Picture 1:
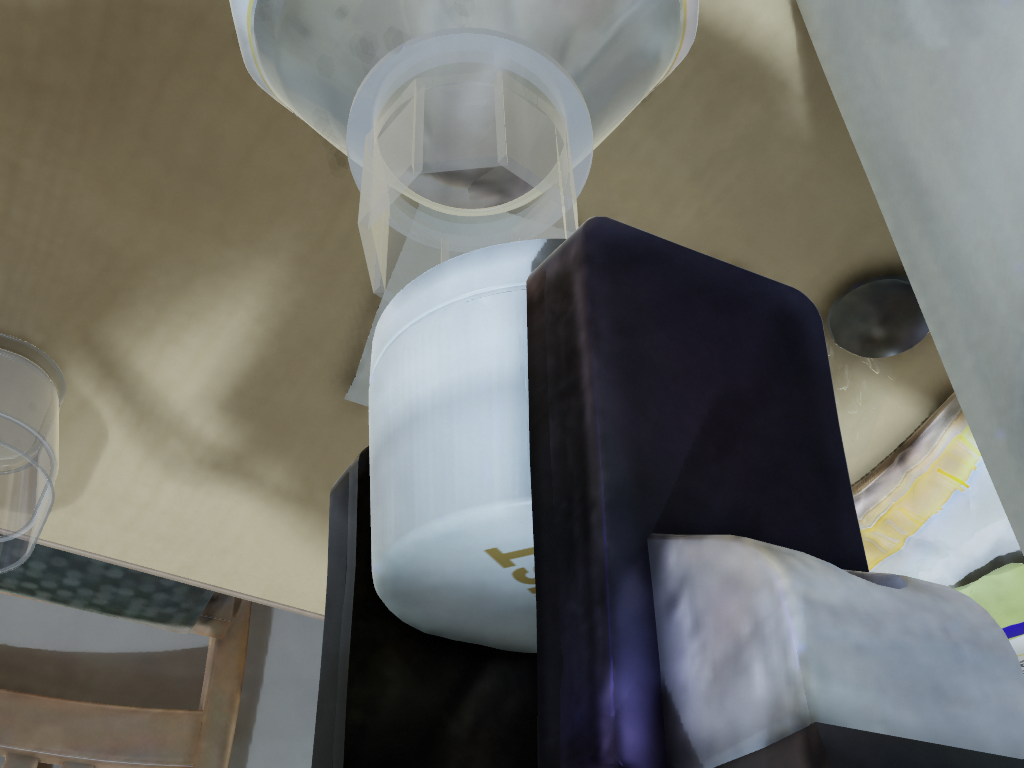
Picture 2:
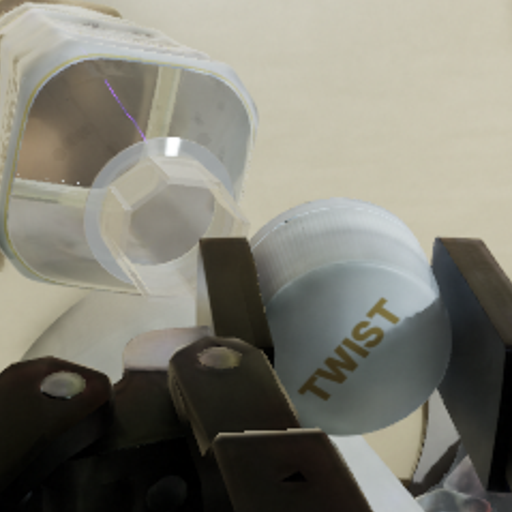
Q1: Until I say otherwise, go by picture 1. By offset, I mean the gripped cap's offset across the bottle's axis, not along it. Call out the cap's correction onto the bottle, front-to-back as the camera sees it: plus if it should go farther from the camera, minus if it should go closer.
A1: +14.0 mm
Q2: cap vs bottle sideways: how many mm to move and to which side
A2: 6.9 mm, left
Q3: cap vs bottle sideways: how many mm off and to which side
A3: 6.9 mm, right
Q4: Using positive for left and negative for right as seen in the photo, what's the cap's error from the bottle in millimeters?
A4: -6.9 mm
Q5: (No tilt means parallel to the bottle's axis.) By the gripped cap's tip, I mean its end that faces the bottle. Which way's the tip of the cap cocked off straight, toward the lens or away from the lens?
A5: Toward
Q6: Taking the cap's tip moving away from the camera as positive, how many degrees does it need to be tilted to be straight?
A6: 12.6°
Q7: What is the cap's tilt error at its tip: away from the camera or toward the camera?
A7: The tip is off by 12.6° toward the camera.
